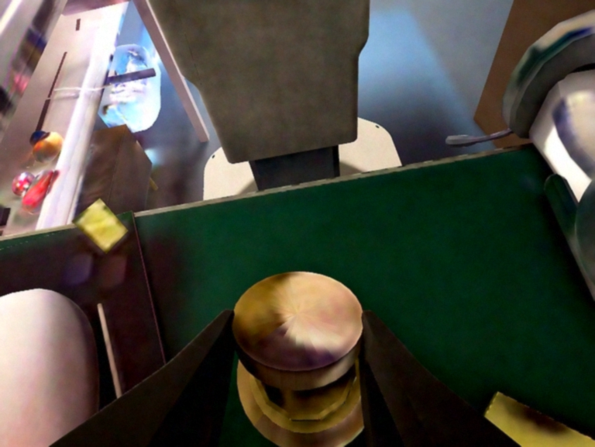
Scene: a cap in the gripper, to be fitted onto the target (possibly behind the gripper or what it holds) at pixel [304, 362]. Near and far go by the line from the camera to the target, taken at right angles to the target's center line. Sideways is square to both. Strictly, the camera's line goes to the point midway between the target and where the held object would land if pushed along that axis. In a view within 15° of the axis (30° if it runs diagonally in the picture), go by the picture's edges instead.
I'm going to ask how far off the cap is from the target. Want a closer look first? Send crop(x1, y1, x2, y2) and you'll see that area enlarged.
crop(160, 207, 400, 447)
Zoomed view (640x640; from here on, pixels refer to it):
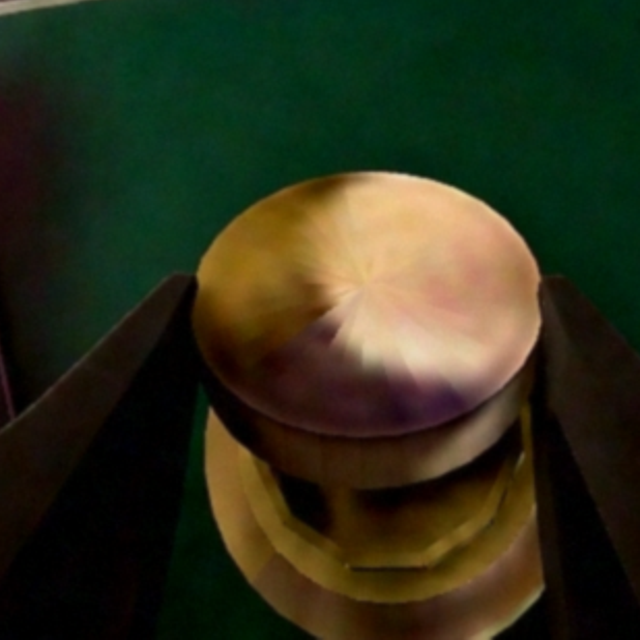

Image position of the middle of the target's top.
[385, 414]

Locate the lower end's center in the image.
[368, 334]

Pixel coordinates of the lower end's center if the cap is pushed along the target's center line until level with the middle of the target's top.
[378, 359]

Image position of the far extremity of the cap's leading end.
[303, 231]

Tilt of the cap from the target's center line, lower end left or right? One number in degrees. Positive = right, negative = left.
-15

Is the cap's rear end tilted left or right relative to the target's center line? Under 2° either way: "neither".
Right

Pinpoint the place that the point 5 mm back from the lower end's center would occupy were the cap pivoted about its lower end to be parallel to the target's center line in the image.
[362, 322]

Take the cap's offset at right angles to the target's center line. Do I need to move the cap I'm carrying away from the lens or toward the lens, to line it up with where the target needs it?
I need to move it toward the lens.

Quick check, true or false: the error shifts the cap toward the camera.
False

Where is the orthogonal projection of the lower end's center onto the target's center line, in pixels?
[375, 393]

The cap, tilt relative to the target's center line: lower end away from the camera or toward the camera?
Toward

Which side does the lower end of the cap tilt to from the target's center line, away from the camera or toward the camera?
Toward

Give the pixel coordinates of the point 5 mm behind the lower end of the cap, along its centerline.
[367, 305]

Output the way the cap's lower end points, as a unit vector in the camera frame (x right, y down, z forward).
[0.02, 0.85, 0.53]
